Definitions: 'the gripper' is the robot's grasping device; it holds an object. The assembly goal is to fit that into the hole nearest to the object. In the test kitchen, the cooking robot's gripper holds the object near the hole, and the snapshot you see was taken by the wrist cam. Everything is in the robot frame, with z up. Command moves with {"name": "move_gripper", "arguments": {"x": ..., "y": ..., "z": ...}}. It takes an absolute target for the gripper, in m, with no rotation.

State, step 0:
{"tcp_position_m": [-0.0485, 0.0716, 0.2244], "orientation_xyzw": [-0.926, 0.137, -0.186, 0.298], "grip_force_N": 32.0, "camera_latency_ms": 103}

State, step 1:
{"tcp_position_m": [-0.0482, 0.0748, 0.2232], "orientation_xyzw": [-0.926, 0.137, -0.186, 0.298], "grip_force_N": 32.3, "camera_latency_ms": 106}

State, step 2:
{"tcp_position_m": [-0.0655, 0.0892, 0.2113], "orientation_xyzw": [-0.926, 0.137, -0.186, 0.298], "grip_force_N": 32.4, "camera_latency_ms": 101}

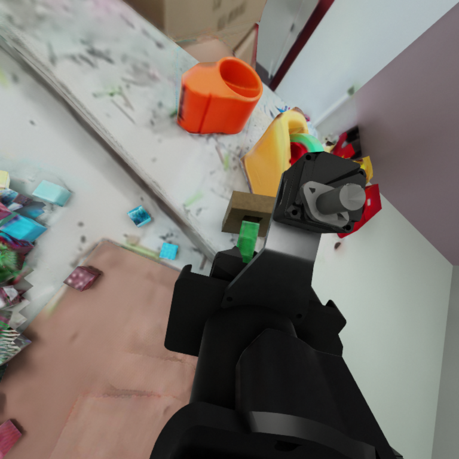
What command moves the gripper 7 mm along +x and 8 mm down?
{"name": "move_gripper", "arguments": {"x": -0.0585, "y": 0.0892, "z": 0.2033}}

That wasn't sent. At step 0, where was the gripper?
[-0.0485, 0.0716, 0.2244]
